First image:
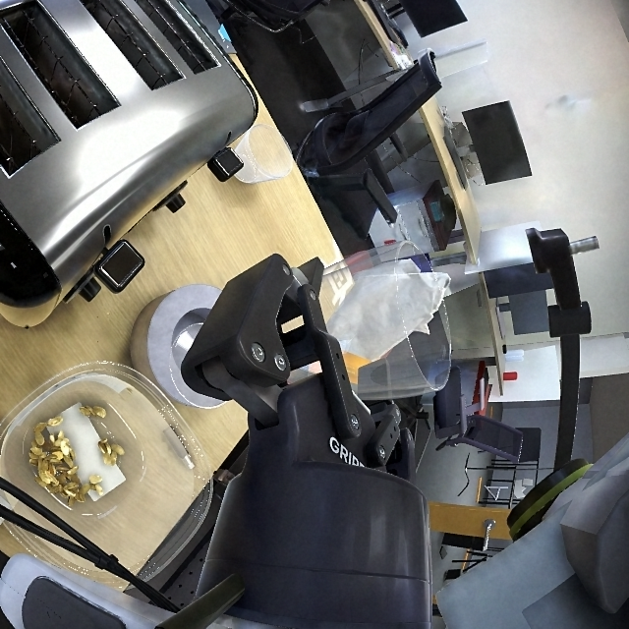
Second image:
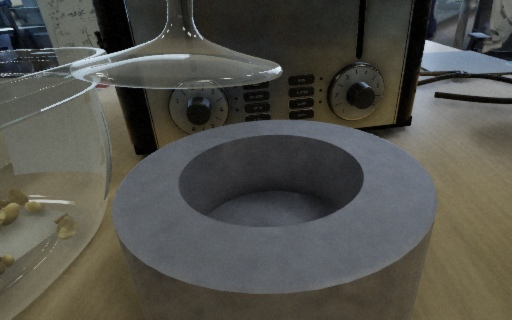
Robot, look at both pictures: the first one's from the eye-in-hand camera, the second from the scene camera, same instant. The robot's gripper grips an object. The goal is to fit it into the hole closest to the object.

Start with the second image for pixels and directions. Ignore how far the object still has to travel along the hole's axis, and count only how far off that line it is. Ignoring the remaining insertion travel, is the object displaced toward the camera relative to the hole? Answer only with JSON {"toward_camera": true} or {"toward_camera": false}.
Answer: {"toward_camera": false}
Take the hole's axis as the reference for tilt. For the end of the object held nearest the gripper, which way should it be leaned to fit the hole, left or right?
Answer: left
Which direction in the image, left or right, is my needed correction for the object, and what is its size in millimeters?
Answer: Right, 32.0 mm
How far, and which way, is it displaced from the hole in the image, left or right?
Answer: 32.0 mm left
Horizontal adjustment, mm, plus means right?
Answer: 32.0 mm
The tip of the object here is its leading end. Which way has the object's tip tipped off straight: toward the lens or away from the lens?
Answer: Toward the lens, by 3°.
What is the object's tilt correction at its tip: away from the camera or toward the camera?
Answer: The tip needs 3° away from the camera.
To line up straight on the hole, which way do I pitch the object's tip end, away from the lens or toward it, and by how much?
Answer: Away from the lens, 3°
